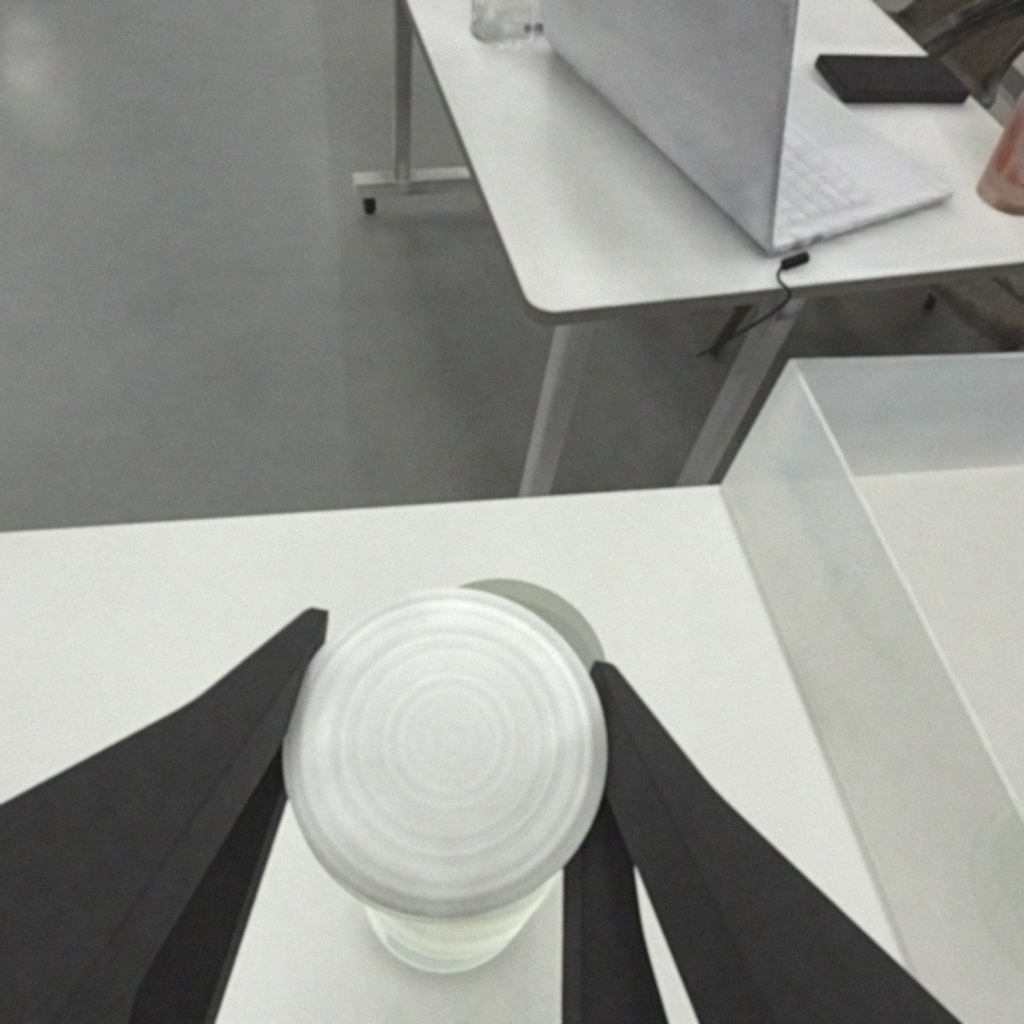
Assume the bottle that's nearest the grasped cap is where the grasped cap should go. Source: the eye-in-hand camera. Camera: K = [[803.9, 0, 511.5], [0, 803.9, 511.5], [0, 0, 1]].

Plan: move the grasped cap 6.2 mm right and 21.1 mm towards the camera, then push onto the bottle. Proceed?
Not yet. That move goes the wrong way. Swing the grasped cap's top 3 degrees left and 8 degrees away from the camera, pivoting on its lower end. Shift the grasped cap 6.2 mm right and 21.1 mm away from the camera. Then push it straight on.

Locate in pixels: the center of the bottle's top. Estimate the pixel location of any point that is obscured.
[506, 668]

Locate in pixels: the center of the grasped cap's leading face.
[443, 755]

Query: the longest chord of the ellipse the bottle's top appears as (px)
210 px

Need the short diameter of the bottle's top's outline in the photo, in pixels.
194 px

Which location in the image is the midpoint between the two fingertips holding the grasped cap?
[456, 666]

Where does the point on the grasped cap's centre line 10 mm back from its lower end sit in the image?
[448, 742]

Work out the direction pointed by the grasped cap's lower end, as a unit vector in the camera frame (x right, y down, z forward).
[-0.14, 0.44, 0.89]

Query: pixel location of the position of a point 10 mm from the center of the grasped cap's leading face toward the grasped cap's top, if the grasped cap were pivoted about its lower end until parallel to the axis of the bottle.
[447, 729]

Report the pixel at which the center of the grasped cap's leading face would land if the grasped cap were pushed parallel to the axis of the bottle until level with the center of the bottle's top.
[438, 786]

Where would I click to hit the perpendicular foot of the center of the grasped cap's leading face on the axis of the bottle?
[517, 629]
